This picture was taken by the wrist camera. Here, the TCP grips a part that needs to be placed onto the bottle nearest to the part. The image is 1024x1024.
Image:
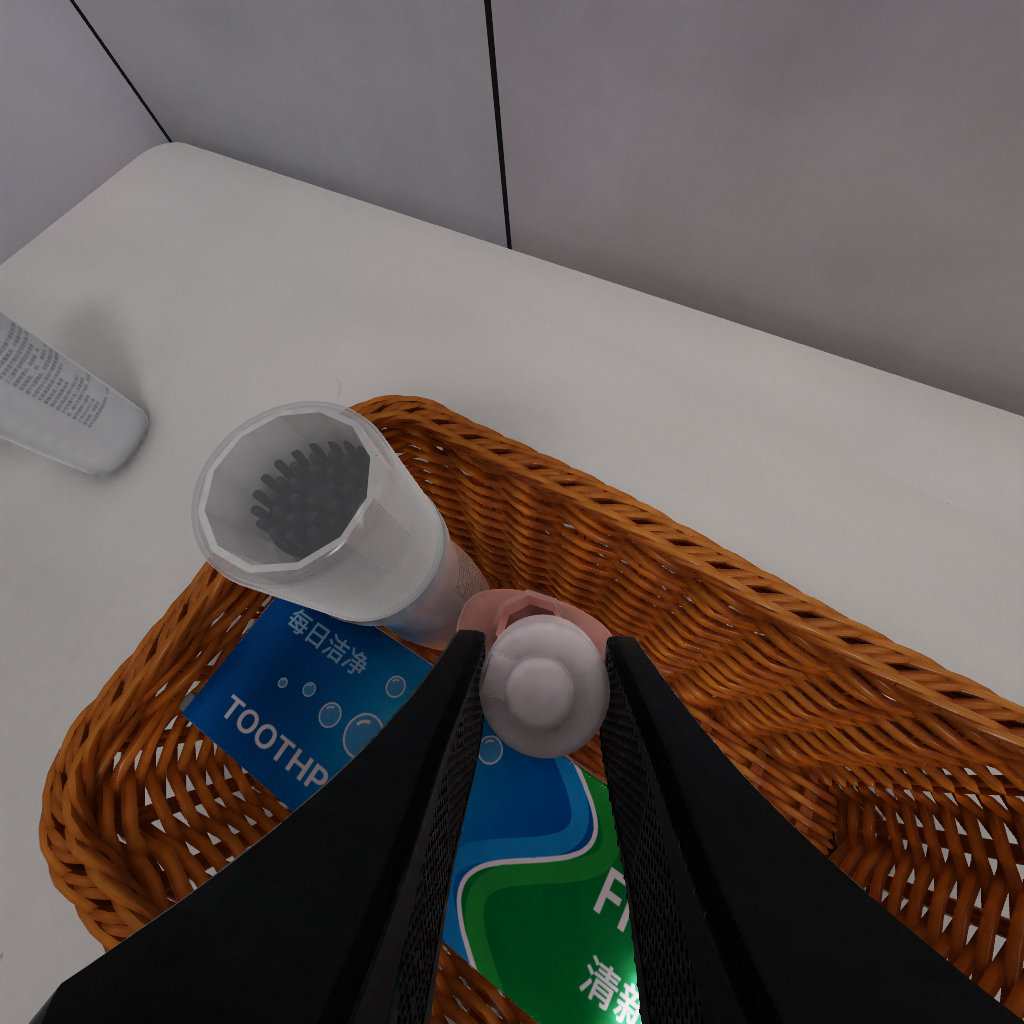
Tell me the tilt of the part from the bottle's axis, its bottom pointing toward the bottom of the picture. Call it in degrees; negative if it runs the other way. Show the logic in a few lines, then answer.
Bottom at (543,671)
10 mm back along its center line: (543,683)
If it were straight, that would be at (542,670)
The difference has a component of 13.0 px toward the bottom of the picture
At about 5.31 px/mm, that's 13.0 / 5.31 = 2.4 mm
Its top leans asin(2.4 / 10) = 14° that way, so its bottom points toward the top of the picture
=> -14
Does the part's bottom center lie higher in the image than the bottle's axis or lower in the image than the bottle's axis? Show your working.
Bottom at (543,671), bottle at (531,630)
Gap along the axis ≈ 5.6 mm
Pushed straight on, it lands at (544,672)
Its miss has a component of 41.3 px toward the bottom of the picture
Scale that way ≈ 4.36 px/mm
Offset = 41.3 / 4.36 = 9.5 mm
=> Lower
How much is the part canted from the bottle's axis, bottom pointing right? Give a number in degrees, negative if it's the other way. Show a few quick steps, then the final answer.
Bottom at (543,671)
10 mm back along its center line: (543,683)
If it were straight, that would be at (542,670)
The difference has a component of 0.6 px right
At about 4.96 px/mm, that's 0.6 / 4.96 = 0.1 mm
Its top leans asin(0.1 / 10) = 1° that way, so its bottom points left
=> -1
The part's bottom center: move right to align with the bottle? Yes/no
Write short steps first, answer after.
Bottom at (543,671), bottle at (531,630)
Gap along the axis ≈ 5.6 mm
Pushed straight on, it lands at (544,672)
Its miss has a component of 12.1 px right
Scale that way ≈ 4.16 px/mm
Offset = 12.1 / 4.16 = 2.9 mm
=> No
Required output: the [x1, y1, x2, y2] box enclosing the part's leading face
[487, 613, 601, 731]
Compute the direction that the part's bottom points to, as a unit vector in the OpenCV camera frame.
[0.07, 0.13, 0.99]
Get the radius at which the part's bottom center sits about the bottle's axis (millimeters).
9.9 mm
